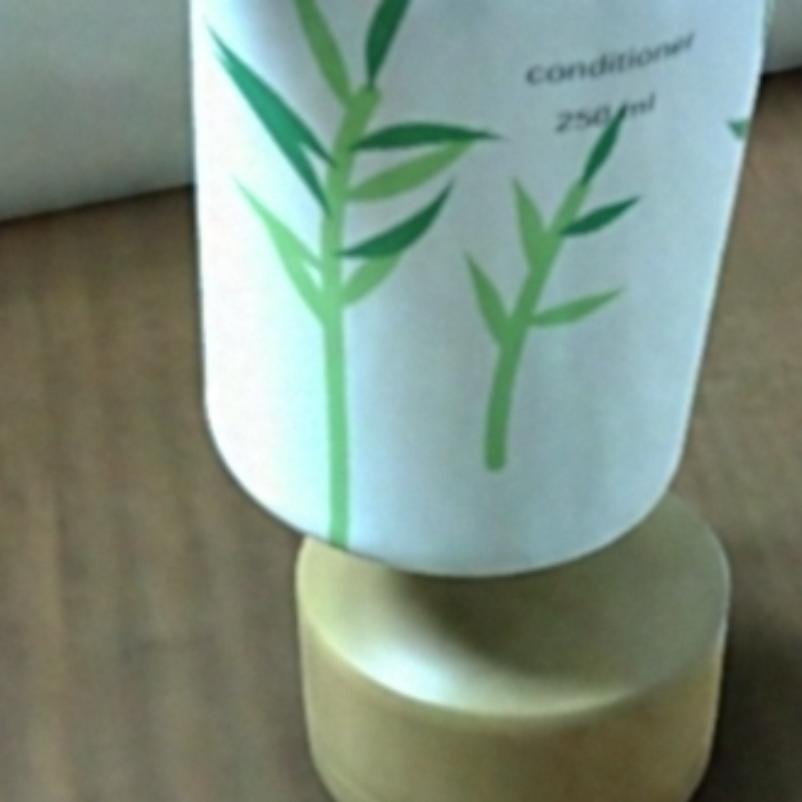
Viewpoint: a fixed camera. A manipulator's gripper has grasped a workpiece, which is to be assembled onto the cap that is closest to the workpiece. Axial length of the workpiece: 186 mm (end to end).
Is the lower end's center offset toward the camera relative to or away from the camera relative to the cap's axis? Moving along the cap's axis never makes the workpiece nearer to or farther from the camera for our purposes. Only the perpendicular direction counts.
toward
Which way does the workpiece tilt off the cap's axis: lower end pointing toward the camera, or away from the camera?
away
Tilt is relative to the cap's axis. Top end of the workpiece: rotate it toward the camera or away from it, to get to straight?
Away
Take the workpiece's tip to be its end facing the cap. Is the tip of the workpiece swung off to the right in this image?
No.
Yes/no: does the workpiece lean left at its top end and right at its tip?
no
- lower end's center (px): (447, 419)
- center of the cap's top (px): (514, 569)
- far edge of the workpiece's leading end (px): (451, 273)
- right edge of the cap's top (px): (730, 572)
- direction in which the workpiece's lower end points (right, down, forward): [-0.15, 0.66, 0.73]
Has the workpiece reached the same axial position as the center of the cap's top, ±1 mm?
no
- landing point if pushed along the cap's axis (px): (447, 581)
